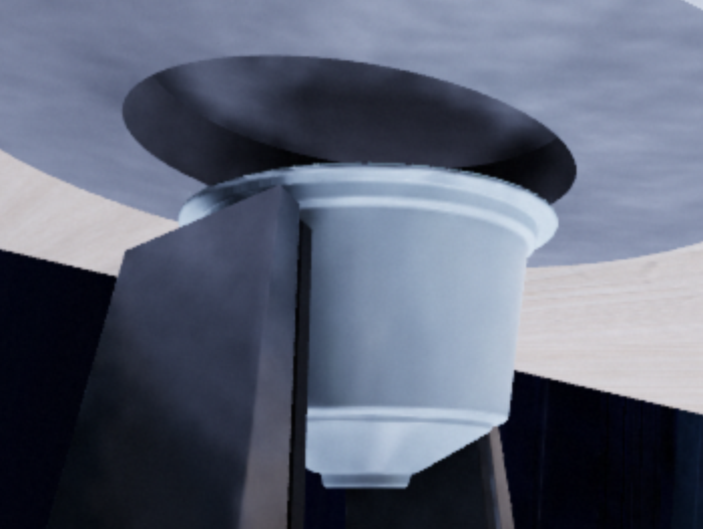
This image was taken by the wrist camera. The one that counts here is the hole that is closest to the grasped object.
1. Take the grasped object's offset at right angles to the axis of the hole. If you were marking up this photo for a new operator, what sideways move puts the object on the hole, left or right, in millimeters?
Left, 4.0 mm
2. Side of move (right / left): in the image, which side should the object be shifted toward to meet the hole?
Left
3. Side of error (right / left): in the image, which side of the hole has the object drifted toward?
Right
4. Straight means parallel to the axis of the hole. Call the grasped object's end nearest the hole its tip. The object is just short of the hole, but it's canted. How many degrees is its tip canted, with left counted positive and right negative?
+7°
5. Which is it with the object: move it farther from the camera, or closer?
Move it closer to the camera, 13.3 mm.
